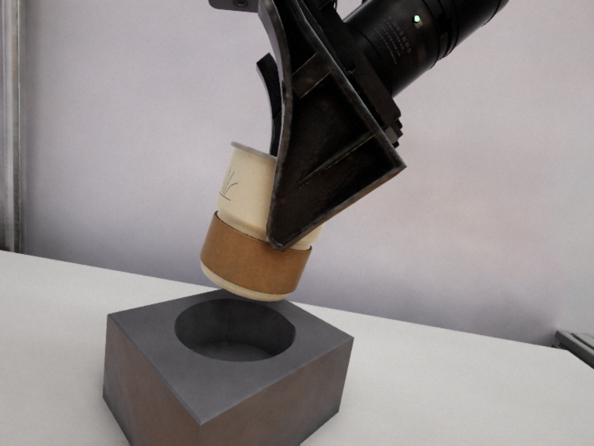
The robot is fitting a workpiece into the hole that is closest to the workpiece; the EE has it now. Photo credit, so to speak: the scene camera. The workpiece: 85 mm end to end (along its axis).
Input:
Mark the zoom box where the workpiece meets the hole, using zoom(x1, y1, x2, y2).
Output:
zoom(160, 200, 360, 400)
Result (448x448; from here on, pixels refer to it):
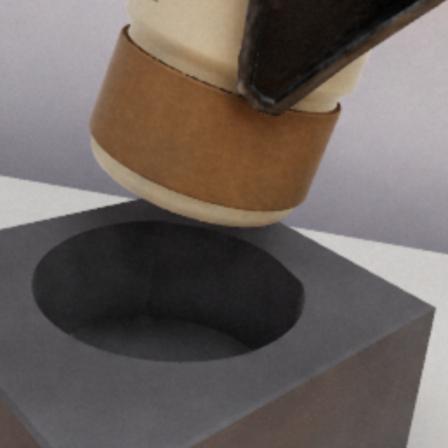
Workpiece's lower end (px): (191, 177)
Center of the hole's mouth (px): (173, 279)
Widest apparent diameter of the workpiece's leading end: 204 px
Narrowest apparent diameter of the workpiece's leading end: 75 px
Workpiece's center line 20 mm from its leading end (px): (214, 119)
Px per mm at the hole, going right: 3.7
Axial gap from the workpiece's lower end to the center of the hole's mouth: 17.2 mm
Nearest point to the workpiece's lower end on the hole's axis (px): (181, 220)
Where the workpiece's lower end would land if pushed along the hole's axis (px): (184, 229)
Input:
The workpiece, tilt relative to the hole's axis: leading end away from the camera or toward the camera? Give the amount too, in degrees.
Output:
0.0 deg
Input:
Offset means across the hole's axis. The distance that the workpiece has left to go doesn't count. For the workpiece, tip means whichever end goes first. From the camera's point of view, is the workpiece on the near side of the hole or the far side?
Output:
The far side.
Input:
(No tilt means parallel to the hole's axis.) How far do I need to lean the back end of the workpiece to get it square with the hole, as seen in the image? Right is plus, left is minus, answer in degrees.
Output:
-12.3°
